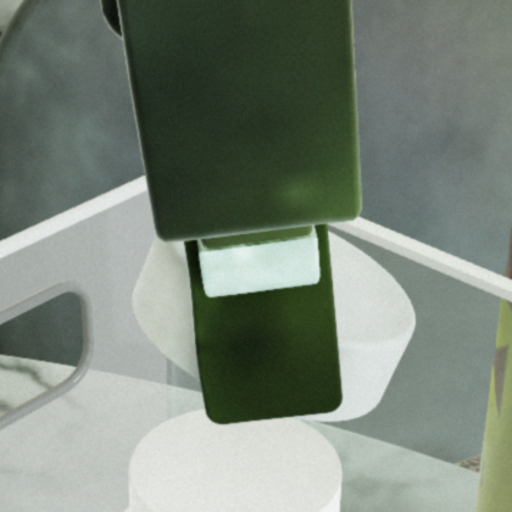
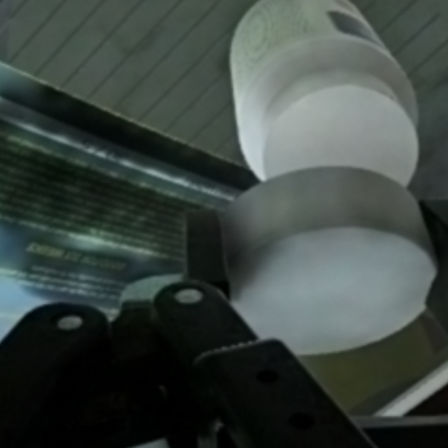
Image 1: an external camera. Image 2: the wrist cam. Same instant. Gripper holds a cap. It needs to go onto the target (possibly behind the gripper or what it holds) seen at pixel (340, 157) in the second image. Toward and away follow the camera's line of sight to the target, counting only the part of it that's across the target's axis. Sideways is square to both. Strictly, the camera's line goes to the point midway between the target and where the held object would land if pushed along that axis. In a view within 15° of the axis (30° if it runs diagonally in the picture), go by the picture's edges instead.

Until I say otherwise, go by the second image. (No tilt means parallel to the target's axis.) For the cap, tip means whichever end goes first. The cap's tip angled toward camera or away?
toward
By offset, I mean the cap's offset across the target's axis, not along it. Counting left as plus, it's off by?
12 mm
